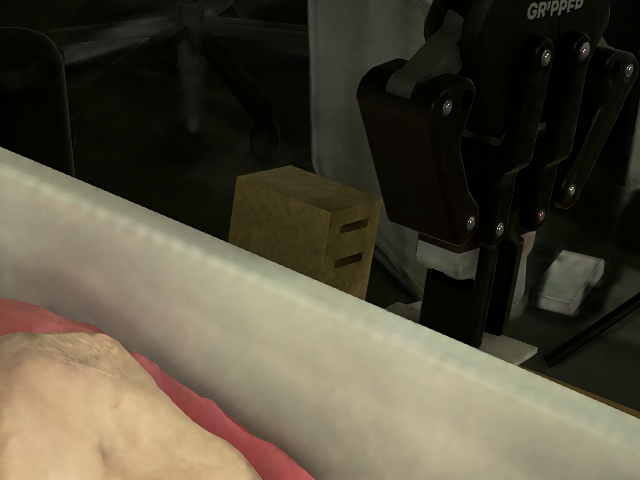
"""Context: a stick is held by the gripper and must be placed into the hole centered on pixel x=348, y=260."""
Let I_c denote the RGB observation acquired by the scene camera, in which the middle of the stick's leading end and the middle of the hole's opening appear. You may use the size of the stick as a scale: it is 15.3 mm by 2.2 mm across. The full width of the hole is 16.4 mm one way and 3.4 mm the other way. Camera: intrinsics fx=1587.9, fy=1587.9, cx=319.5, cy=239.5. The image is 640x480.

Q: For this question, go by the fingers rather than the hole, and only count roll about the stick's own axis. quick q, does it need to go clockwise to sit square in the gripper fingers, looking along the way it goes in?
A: yes
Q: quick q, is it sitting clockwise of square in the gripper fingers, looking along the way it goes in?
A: no
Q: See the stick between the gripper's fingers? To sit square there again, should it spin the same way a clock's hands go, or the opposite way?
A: It should spin the same way as a clock's hands, by 7°.
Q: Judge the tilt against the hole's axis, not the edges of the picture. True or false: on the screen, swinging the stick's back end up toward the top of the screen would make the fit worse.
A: True
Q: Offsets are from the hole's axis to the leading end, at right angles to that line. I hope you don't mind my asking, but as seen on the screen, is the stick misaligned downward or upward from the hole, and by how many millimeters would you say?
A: Downward, 10 mm
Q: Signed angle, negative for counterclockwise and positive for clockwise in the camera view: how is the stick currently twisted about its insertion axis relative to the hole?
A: -7°
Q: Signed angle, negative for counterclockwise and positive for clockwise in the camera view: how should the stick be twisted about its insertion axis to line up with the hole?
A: 7°
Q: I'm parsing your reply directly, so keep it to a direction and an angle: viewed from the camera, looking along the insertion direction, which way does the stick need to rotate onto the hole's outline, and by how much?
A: clockwise 7°
